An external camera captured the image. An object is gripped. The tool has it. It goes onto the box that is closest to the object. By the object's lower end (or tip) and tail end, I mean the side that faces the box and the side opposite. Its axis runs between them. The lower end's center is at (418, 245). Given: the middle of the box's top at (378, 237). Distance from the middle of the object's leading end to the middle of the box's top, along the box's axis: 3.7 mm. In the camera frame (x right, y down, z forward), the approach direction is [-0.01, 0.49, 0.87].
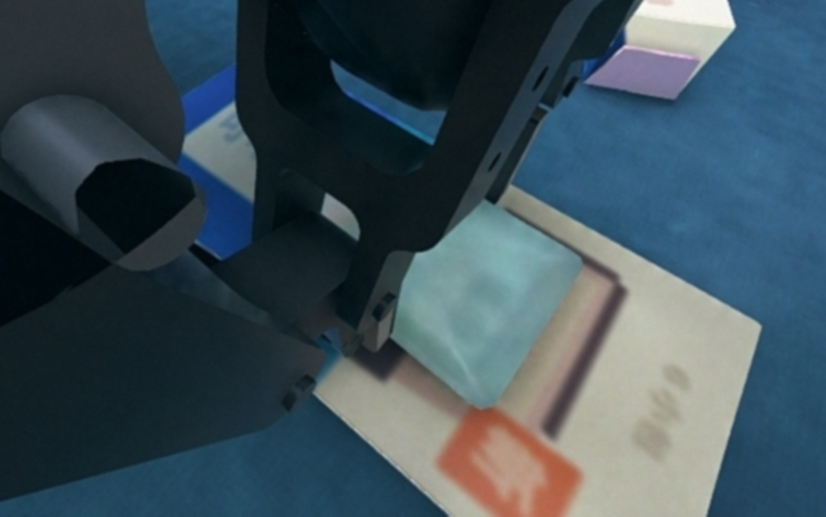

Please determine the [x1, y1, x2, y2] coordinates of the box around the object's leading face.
[268, 149, 578, 409]
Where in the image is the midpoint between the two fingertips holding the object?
(418, 241)
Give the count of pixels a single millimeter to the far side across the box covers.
2.7
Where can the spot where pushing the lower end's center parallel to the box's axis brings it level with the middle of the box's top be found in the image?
(417, 251)
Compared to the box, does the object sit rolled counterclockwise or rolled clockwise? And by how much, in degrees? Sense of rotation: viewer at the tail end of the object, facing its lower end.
Clockwise, 1°
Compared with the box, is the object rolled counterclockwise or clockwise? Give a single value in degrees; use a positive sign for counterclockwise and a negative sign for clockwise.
-1
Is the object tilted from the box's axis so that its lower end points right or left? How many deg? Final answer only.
0°
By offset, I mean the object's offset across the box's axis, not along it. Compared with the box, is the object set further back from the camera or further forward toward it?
Further forward
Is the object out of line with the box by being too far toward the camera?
Yes
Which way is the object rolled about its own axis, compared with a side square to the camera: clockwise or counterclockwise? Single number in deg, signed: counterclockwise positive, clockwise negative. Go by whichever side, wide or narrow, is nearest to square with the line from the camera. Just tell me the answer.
-24
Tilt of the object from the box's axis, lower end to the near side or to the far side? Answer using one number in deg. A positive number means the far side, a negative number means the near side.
0
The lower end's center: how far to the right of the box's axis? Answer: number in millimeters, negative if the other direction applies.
13
